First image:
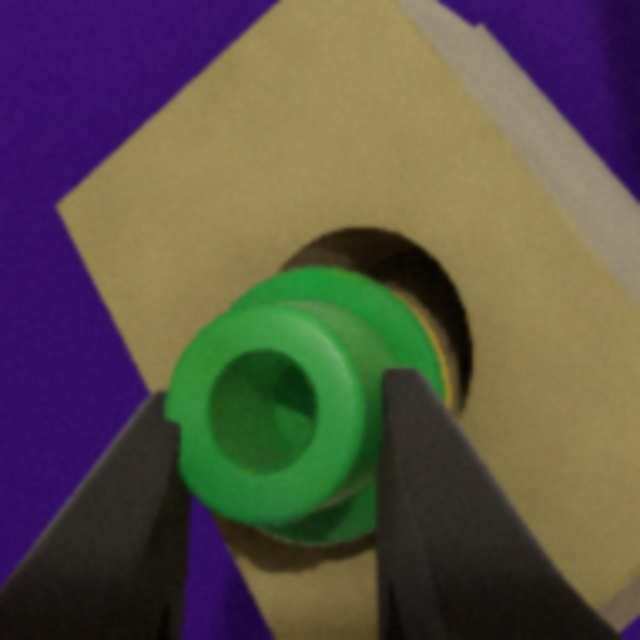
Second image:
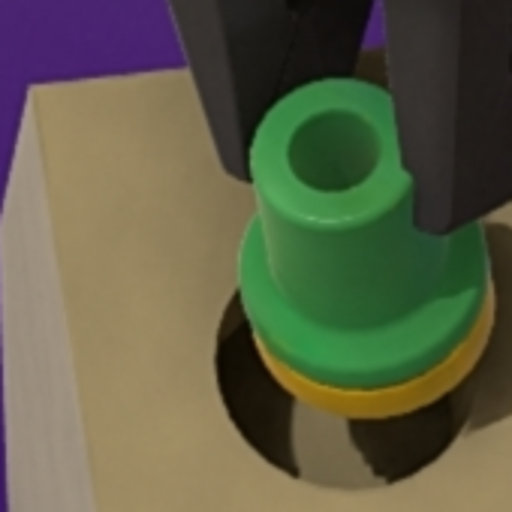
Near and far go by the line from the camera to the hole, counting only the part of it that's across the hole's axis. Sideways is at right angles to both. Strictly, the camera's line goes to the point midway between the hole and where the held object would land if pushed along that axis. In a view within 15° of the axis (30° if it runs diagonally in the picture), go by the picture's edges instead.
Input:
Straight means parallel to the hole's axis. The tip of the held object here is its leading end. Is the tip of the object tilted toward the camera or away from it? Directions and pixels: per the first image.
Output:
away
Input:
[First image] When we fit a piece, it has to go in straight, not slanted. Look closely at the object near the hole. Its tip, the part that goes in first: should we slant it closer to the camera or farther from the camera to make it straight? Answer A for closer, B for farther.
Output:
A
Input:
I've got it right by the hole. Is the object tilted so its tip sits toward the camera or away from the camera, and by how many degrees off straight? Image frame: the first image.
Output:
Tip away from the camera, 16°
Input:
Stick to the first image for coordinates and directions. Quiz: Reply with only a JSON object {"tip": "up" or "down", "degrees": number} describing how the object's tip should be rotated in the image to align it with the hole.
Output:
{"tip": "down", "degrees": 2}
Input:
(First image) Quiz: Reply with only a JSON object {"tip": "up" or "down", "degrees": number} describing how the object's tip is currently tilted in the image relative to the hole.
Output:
{"tip": "up", "degrees": 2}
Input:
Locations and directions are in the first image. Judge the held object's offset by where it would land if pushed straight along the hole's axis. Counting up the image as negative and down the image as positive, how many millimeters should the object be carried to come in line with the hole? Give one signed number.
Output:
-4 mm
